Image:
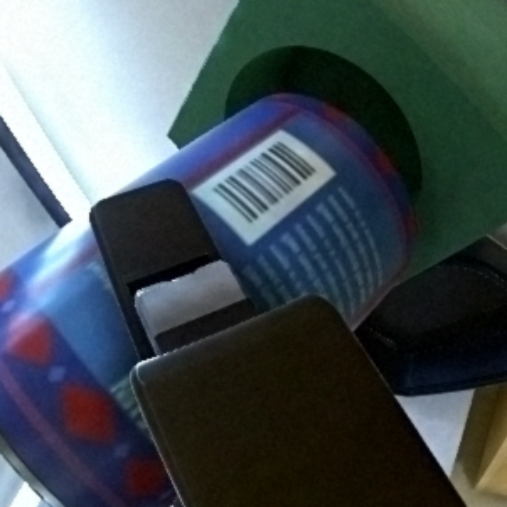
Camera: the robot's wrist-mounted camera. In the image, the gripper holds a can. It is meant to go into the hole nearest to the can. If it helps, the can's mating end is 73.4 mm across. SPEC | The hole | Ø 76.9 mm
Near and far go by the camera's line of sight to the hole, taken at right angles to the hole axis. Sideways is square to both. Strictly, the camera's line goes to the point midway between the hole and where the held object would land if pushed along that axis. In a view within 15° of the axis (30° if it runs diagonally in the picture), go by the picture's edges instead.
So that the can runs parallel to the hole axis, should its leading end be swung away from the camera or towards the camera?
Away
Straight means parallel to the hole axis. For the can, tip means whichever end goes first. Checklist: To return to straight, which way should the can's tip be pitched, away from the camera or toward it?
The tip should be pitched 10° away from the camera.
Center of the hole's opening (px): (313, 157)
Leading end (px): (322, 195)
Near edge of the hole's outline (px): (383, 87)
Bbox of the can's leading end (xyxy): [243, 92, 419, 283]
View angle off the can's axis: 55 deg
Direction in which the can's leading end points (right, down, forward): [0.71, -0.53, 0.46]
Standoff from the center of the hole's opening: 8 mm
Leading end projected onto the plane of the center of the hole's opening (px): (334, 183)
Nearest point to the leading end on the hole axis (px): (300, 168)
